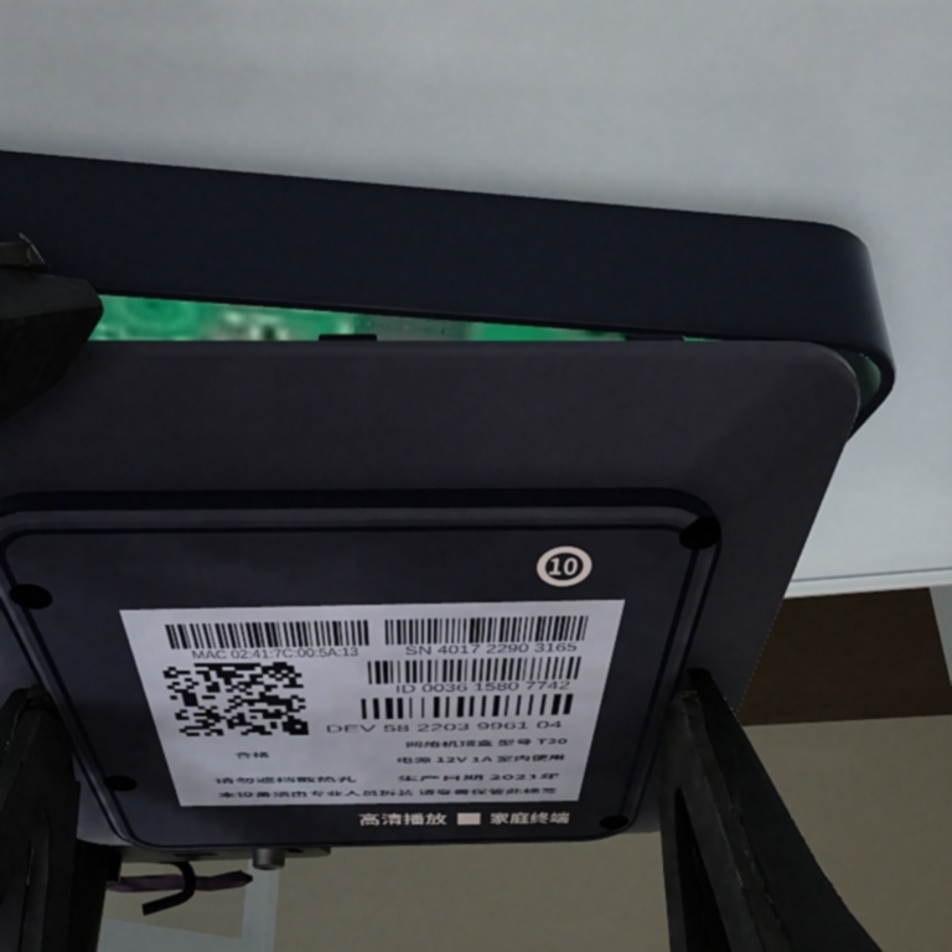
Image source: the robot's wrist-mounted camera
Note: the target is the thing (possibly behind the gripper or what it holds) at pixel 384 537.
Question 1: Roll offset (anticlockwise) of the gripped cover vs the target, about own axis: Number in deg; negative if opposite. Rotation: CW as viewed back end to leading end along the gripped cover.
5

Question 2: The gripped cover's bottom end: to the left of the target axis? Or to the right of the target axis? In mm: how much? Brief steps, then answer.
Leading end at (371, 636), target at (384, 537)
Gap along the axis ≈ 15.7 mm
Pushed straight in, it lands at (375, 533)
Its miss has a component of 8.5 px to the left
Scale that way ≈ 6.9 px/mm
Offset = 8.5 / 6.9 = 1.2 mm
Final answer: 1.2 mm left

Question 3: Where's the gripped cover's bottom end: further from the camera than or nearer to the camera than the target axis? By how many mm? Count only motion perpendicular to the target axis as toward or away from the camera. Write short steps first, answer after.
Leading end at (371, 636), target at (384, 537)
Gap along the axis ≈ 15.7 mm
Pushed straight in, it lands at (375, 533)
Its miss has a component of 4.1 px nearer to the camera
Scale that way ≈ 2.84 px/mm
Offset = 4.1 / 2.84 = 1.4 mm
Final answer: 1.4 mm nearer

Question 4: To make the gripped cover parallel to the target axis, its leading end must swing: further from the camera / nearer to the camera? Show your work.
If it were straight, the gripped cover would be seen about 71° from end-on
It's seen about 55° from end-on
Its back end leans 71 - 55 = 16° nearer to the camera, so its leading end points further from the camera
Final answer: Nearer

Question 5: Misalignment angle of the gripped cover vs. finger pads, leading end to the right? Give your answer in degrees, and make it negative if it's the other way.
0
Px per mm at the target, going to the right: 6.9
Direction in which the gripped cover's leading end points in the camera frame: [-0.04, -0.72, 0.70]
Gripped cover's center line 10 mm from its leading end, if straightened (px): (367, 708)
